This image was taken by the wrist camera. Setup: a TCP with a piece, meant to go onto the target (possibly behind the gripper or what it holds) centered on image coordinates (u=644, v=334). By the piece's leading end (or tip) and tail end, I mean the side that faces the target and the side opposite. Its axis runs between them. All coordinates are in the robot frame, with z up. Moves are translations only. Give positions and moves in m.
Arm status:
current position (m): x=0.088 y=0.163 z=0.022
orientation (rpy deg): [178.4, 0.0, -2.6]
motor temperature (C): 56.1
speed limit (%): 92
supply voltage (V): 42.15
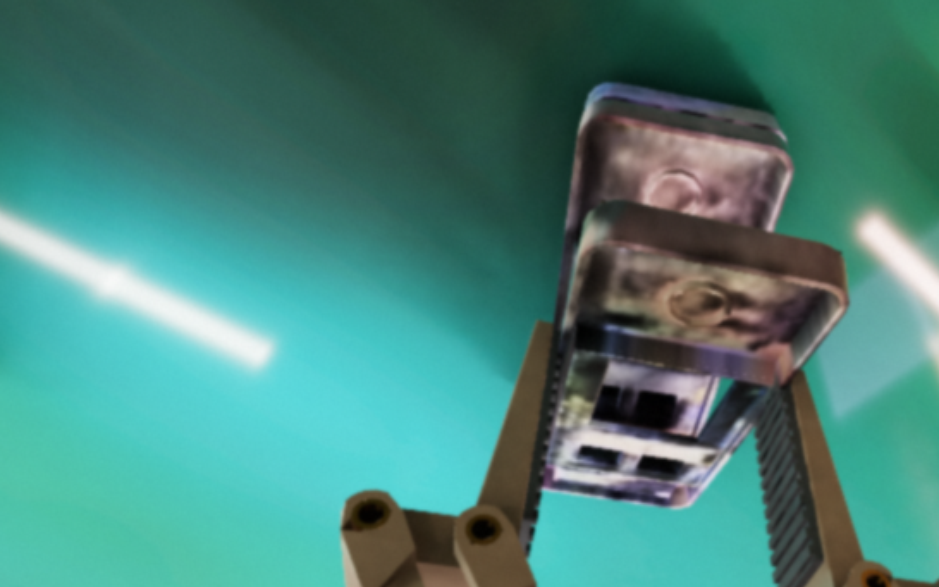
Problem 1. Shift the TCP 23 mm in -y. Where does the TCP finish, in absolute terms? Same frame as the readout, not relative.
x=0.088 y=0.140 z=0.022
